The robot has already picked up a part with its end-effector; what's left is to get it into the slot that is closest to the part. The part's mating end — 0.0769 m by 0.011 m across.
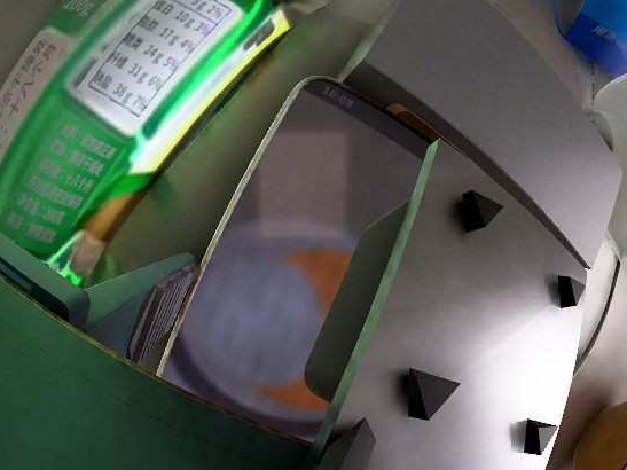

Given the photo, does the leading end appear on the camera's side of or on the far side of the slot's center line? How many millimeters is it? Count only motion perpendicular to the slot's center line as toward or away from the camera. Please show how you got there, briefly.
Leading end at (405, 124), slot at (478, 178)
Gap along the axis ≈ 0.4 mm
Pushed straight in, it lands at (406, 123)
Its miss has a component of 15.0 px towards the camera
Scale that way ≈ 1.05 px/mm
Offset = 15.0 / 1.05 = 14.3 mm
Final answer: 14.3 mm to the camera's side
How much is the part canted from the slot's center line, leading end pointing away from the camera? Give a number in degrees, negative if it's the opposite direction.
-6
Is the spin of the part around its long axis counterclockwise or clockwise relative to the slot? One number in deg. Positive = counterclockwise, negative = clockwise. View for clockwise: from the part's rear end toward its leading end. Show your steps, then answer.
Across its leading end, its midline runs from (321, 74) to (477, 176)
Matched to the slot, that would run from (323, 71) to (472, 175)
So it's rolled about 6° counterclockwise
Final answer: 6
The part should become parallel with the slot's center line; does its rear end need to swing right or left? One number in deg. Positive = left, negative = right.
-2
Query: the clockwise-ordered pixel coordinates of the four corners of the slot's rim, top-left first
(387, 118), (406, 109), (546, 234), (522, 229)
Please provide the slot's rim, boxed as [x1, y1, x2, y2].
[387, 109, 546, 234]
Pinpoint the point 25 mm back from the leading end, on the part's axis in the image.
(371, 184)
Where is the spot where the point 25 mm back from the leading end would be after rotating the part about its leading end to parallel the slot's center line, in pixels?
(373, 184)
